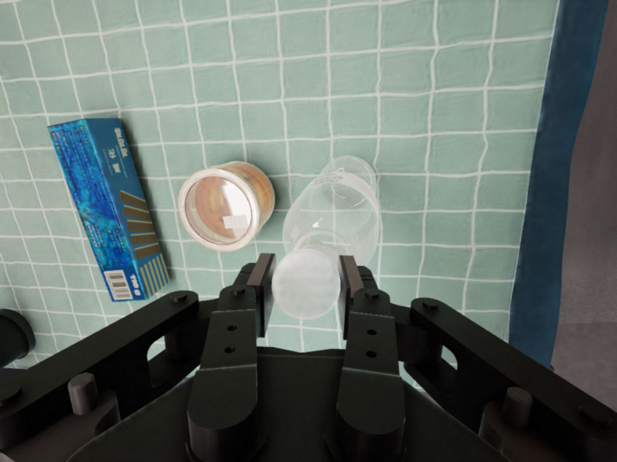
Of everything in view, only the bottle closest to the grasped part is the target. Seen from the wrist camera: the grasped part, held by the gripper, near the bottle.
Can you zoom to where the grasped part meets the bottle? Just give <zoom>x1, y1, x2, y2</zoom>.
<zoom>260, 220, 400, 360</zoom>
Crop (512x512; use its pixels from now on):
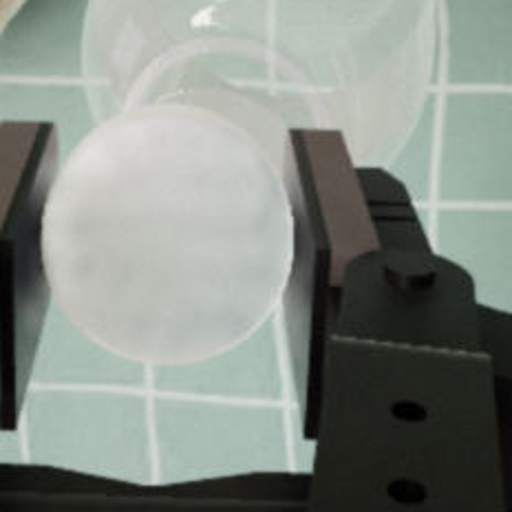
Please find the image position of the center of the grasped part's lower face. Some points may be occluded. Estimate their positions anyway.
(168, 221)
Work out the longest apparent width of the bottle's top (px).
197
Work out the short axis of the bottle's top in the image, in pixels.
175
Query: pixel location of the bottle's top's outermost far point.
(180, 260)
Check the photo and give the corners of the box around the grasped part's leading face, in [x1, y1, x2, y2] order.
[49, 102, 287, 339]
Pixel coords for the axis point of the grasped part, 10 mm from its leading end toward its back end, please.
(167, 235)
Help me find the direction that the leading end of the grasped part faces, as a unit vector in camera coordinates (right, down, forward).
[0.00, -0.03, 1.00]
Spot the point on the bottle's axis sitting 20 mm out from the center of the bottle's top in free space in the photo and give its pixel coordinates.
(185, 254)
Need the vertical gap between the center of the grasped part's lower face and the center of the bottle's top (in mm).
8
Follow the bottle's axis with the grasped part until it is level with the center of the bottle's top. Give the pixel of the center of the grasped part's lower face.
(179, 193)
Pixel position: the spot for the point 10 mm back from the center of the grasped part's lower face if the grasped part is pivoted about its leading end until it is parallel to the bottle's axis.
(153, 259)
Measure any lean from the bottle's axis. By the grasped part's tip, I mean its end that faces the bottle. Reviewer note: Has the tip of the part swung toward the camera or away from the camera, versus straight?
The tip has swung 20° away from the camera.
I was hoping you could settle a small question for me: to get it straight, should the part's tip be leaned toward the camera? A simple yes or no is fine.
Yes
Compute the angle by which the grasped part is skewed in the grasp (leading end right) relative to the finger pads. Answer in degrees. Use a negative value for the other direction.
-1
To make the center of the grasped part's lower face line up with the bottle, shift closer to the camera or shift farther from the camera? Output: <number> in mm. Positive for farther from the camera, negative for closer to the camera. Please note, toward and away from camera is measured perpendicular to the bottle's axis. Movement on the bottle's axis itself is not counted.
-4
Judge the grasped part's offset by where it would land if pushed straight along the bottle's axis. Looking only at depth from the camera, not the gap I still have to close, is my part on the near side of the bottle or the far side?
It's on the far side.
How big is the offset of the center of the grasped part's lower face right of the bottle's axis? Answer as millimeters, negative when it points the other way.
-3
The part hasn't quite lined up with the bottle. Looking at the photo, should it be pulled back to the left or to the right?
It should be pulled back to the right.
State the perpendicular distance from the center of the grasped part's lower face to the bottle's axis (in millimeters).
5
